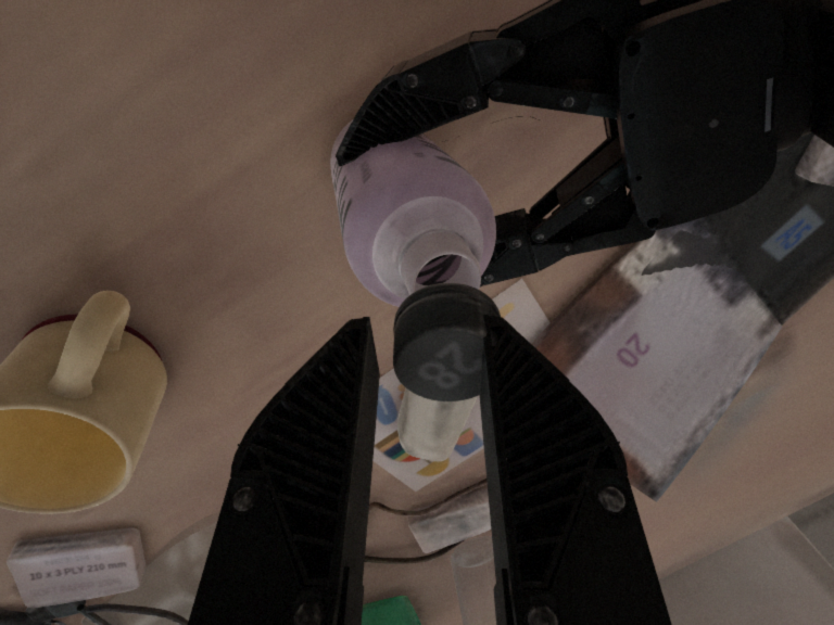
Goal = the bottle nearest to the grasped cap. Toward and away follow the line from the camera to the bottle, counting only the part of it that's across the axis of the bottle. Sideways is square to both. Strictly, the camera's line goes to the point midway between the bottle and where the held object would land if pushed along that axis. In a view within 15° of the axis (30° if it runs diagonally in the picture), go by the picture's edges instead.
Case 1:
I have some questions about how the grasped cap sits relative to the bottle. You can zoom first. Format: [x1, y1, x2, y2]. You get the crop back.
[290, 190, 520, 420]
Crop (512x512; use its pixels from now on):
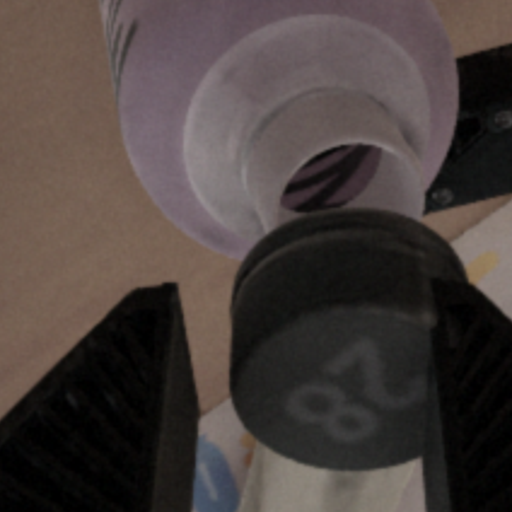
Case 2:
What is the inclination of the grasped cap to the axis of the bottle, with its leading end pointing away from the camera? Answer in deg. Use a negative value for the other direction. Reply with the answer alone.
-2.8
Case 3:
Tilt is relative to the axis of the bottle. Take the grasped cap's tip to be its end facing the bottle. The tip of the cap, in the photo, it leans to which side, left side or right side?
right
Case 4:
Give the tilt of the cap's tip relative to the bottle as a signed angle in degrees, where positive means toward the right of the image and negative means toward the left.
+15.4°
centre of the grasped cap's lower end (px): (349, 299)
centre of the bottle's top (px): (348, 209)
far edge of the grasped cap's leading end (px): (391, 373)
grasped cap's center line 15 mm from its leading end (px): (353, 384)
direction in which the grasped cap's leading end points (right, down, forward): [0.02, -0.65, 0.76]
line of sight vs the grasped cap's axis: 42.3°
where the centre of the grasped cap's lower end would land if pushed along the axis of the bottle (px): (311, 219)
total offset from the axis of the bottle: 0.6 cm
